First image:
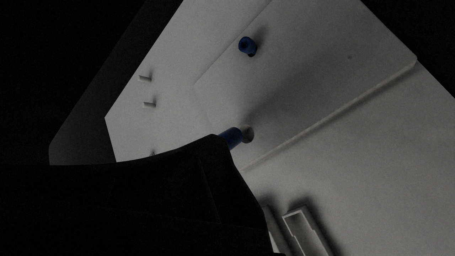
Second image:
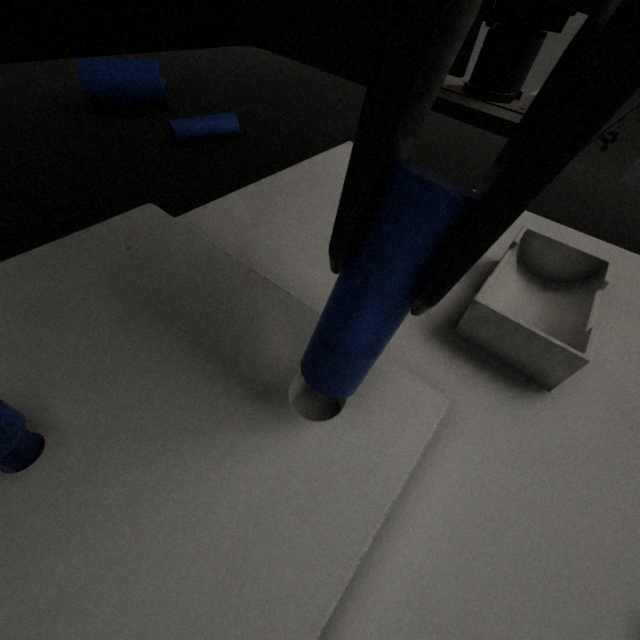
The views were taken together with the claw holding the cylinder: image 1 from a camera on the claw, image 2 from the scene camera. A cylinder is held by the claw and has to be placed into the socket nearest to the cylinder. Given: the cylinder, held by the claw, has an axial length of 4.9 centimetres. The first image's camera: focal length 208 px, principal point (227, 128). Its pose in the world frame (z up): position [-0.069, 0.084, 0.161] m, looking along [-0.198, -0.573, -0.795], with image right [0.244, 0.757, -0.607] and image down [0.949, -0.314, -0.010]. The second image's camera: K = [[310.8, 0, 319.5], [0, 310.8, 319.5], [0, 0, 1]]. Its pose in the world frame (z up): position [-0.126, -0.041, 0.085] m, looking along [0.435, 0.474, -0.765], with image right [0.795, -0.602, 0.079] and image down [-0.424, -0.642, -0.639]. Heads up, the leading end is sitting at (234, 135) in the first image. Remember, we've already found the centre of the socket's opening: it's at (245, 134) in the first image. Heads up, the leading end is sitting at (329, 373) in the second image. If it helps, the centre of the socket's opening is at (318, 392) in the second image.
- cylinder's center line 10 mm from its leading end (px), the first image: (229, 139)
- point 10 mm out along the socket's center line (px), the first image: (239, 134)
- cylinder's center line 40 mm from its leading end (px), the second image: (408, 227)
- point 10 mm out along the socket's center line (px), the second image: (320, 375)
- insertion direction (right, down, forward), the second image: [-0.08, 0.64, 0.77]
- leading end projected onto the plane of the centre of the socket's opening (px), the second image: (324, 397)
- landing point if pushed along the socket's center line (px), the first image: (243, 135)

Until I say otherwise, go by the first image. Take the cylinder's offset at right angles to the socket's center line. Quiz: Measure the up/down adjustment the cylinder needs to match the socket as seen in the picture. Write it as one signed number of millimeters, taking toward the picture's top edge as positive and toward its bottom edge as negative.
+1.1 mm

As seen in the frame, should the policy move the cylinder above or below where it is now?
Above

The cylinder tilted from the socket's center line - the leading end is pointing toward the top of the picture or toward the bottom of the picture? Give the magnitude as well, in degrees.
up, 17°

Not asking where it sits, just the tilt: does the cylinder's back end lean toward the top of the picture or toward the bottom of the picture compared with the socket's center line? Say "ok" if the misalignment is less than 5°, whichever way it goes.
down

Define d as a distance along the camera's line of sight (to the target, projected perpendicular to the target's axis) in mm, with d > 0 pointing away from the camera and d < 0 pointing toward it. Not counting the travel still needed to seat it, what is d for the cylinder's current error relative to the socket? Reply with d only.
2.2

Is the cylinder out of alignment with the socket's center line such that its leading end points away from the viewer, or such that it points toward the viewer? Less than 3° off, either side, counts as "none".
away
